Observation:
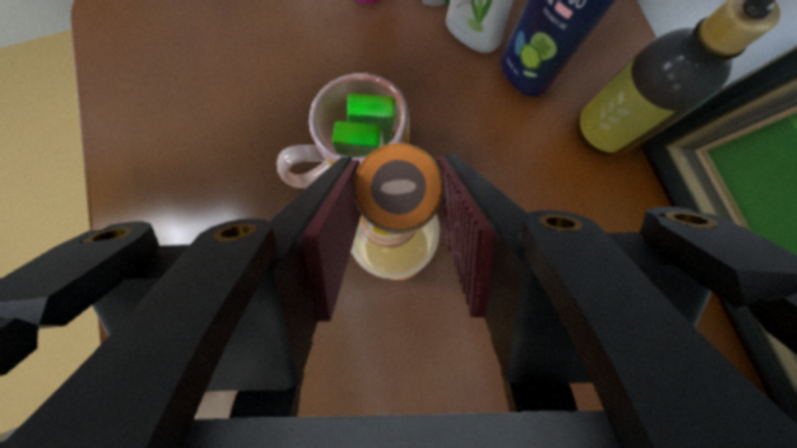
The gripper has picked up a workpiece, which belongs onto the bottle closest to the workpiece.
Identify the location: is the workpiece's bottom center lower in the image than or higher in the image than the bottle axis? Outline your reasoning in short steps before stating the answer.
Bottom at (398, 193), bottle at (388, 215)
Gap along the axis ≈ 51.5 mm
Pushed straight on, it lands at (401, 220)
Its miss has a component of 4.8 px down in the image
Scale that way ≈ 1.75 px/mm
Offset = 4.8 / 1.75 = 2.7 mm
Answer: Lower
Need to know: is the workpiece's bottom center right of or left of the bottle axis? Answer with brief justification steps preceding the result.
Bottom at (398, 193), bottle at (388, 215)
Gap along the axis ≈ 51.5 mm
Pushed straight on, it lands at (401, 220)
Its miss has a component of 12.1 px right
Scale that way ≈ 1.79 px/mm
Offset = 12.1 / 1.79 = 6.8 mm
Answer: Right
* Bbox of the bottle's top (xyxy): [359, 187, 418, 245]
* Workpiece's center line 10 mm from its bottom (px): (398, 188)
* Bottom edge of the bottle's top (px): (388, 245)
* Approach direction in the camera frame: [0.02, 0.19, 0.98]
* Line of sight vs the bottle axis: 13 deg
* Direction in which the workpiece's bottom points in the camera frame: [0.01, 0.06, 1.00]
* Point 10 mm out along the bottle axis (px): (387, 211)
